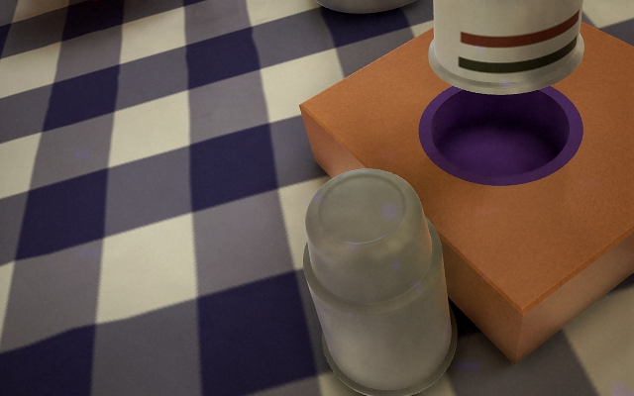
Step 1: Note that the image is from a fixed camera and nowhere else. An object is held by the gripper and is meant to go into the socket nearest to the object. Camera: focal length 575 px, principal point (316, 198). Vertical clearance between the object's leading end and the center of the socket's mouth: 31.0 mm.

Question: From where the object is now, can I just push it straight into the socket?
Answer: No. Swing the object's back end 6 deg toward the viewer, pivoting on its lower end. Move the object 0.6 mm away from the viewer. Then push it straight in.

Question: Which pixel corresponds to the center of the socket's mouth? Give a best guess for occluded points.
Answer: (497, 126)

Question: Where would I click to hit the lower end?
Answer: (503, 54)

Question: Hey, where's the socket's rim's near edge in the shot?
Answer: (494, 175)

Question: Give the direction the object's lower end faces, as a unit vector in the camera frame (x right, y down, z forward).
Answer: [0.18, 0.71, 0.69]

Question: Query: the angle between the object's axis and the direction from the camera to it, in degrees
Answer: 58 deg

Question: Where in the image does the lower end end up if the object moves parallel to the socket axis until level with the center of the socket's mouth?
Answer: (498, 127)

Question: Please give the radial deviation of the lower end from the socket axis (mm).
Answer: 0.6 mm
